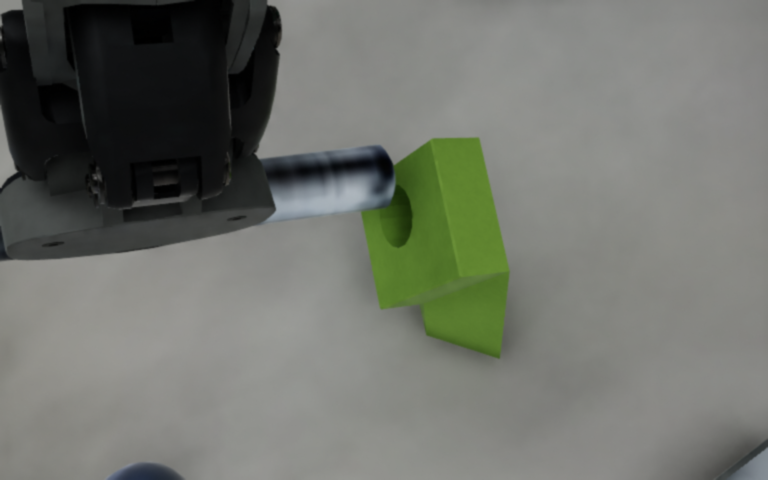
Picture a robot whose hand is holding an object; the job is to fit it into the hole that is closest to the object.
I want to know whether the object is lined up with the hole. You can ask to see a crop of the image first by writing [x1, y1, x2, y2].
[250, 60, 470, 280]
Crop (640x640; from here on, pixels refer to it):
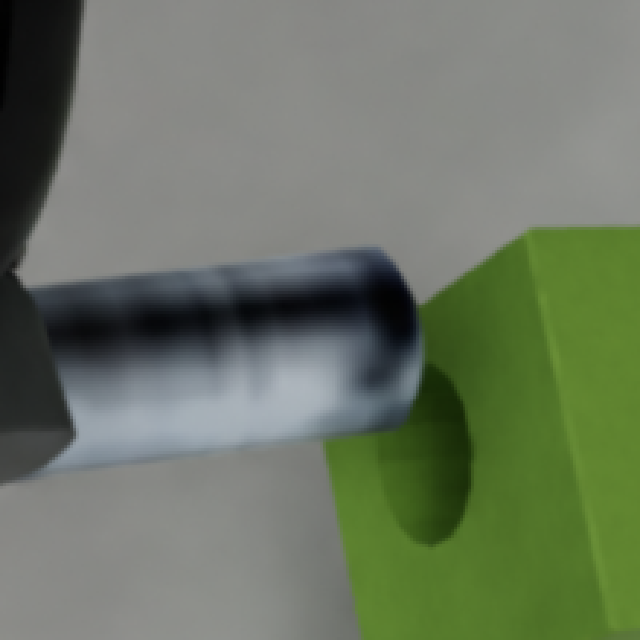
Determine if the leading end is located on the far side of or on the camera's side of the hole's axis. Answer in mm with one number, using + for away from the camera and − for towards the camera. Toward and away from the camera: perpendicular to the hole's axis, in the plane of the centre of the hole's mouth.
-5.7
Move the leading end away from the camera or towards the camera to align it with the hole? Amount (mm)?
5.7 mm away
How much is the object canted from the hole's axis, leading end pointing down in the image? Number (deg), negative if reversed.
-4
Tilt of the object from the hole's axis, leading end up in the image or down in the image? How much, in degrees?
4° up
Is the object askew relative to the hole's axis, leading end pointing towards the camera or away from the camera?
towards
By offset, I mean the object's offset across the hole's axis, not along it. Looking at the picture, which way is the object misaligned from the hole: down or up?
Up
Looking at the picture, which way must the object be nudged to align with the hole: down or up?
Down
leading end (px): (397, 336)
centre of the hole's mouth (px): (423, 453)
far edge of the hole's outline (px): (376, 454)
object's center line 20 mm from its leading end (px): (213, 359)
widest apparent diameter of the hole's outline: 184 px
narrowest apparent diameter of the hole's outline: 94 px
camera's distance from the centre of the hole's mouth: 25.5 cm
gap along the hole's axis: 5.6 mm
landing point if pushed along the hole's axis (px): (444, 334)
